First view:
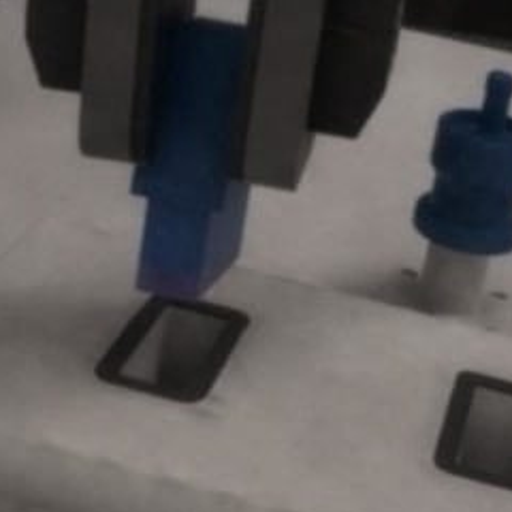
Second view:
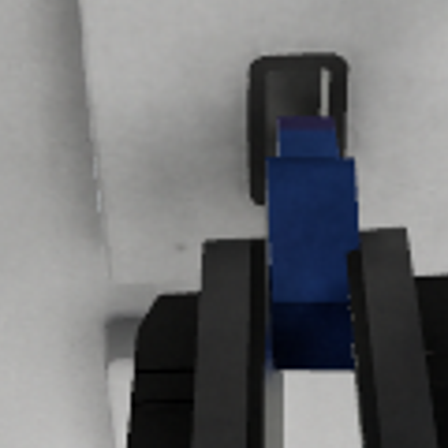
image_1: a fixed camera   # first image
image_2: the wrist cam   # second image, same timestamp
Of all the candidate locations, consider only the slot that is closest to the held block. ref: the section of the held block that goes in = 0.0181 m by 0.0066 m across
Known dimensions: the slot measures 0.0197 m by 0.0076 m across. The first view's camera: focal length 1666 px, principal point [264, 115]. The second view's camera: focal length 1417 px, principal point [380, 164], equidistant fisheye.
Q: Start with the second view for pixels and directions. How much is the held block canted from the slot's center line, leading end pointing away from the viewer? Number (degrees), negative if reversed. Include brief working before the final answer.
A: Leading end at [303, 179]
20 mm back along its center line: [311, 292]
If it were straight, that would be at [317, 305]
The difference has a component of 12.9 px toward the viewer
At about 6.37 px/mm, that's 12.9 / 6.37 = 2.0 mm
Its tail end leans asin(2.0 / 20) = 6° that way, so its leading end points away from the viewer
Answer: 6
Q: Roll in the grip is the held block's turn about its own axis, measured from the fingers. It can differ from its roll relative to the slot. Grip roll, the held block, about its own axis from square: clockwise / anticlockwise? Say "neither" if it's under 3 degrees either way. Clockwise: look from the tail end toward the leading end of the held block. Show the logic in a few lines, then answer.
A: Across its leading end, its midline runs from [275, 179] to [331, 179]
Square in the fingers, that would run from [275, 181] to [331, 177]
So it's rolled about 6° clockwise
Answer: Clockwise
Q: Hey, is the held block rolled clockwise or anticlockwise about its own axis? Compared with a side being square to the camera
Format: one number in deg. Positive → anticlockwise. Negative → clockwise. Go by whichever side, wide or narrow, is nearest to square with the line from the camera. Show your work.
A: Across its leading end, its midline runs from [275, 179] to [331, 179]
Square to the camera, that would run from [275, 181] to [331, 177]
So it's rolled about 5° clockwise
Answer: -5
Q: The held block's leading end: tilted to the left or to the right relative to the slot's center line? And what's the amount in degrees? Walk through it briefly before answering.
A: Leading end at [303, 179]
20 mm back along its center line: [311, 292]
If it were straight, that would be at [317, 305]
The difference has a component of 4.0 px to the left
At about 9.41 px/mm, that's 4.0 / 9.41 = 0.4 mm
Its tail end leans asin(0.4 / 20) = 1° that way, so its leading end points to the right
Answer: 1 degree right
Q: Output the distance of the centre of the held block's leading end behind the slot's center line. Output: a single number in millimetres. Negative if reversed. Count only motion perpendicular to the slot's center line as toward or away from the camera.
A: -0.1
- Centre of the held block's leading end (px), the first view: [189, 273]
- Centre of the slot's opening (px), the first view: [175, 343]
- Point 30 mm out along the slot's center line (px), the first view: [219, 83]
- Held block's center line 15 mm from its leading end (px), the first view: [210, 138]
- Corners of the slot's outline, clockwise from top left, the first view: [168, 300], [231, 317], [184, 391], [114, 373]
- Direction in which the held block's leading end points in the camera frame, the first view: [-0.16, 0.96, 0.22]
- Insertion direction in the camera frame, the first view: [-0.17, 0.93, 0.32]
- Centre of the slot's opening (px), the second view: [297, 133]
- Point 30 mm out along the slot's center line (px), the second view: [317, 316]
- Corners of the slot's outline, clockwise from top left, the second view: [265, 70], [330, 68], [326, 191], [266, 194]
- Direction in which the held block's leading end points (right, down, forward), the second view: [-0.09, -0.59, 0.80]
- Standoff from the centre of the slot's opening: 8.4 mm
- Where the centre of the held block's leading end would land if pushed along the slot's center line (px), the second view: [298, 132]
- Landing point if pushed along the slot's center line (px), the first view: [177, 343]
